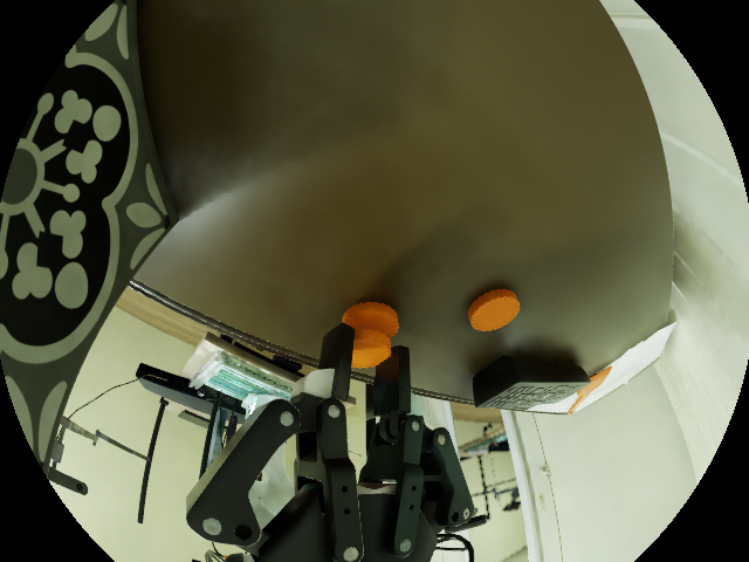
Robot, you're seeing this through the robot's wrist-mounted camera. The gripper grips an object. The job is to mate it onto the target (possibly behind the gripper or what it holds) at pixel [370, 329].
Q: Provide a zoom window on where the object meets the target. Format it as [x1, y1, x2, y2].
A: [280, 270, 430, 420]
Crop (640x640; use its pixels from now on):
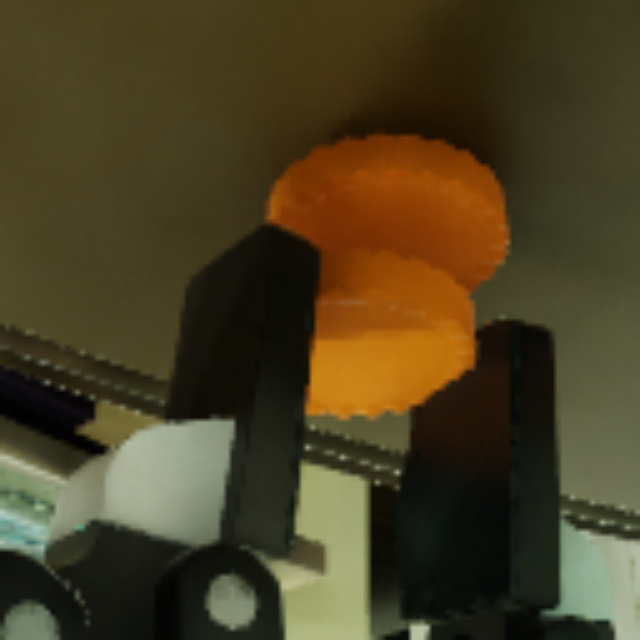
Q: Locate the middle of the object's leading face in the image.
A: (348, 317)
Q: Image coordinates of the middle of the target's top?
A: (387, 250)
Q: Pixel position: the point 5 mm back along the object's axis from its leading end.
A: (348, 350)
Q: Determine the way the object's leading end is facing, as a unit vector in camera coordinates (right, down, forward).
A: [-0.03, -0.70, 0.71]
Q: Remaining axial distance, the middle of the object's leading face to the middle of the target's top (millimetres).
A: 9 mm
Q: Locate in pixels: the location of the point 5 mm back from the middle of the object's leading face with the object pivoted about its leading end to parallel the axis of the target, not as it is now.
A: (348, 350)
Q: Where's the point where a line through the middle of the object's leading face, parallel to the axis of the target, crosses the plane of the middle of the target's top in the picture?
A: (347, 258)
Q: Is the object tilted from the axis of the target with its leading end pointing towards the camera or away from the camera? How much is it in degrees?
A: towards, 1°
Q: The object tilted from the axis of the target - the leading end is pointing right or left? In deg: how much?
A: 0°
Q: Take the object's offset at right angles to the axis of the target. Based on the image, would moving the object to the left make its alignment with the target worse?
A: Yes
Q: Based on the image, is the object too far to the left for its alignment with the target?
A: Yes
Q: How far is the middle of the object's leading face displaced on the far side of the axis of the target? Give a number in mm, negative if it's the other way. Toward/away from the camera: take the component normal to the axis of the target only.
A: 2
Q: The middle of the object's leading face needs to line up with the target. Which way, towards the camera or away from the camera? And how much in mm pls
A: towards, 2 mm
